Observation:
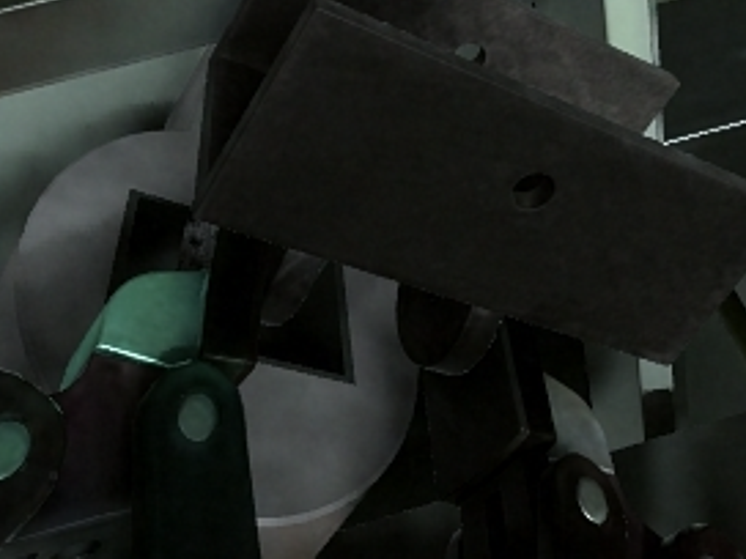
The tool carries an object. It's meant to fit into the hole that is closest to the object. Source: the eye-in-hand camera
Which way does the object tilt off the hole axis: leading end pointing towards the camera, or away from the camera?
Towards

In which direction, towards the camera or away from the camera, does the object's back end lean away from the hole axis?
Away

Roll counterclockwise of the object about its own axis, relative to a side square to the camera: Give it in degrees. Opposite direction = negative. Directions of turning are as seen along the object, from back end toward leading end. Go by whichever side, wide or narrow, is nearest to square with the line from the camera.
32.0

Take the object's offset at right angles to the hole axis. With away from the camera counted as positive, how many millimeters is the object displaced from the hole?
-12.8 mm

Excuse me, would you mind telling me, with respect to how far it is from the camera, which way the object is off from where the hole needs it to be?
Too near the camera

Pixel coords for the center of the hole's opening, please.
(237, 282)

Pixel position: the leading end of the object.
(330, 315)

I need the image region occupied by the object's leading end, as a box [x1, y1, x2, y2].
[225, 255, 433, 374]

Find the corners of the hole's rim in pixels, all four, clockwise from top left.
(138, 196), (333, 253), (345, 376), (113, 321)

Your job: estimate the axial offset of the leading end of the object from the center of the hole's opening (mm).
19.1

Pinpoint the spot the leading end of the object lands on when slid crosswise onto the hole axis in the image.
(284, 210)

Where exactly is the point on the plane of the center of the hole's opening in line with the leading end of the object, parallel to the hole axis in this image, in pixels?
(277, 391)
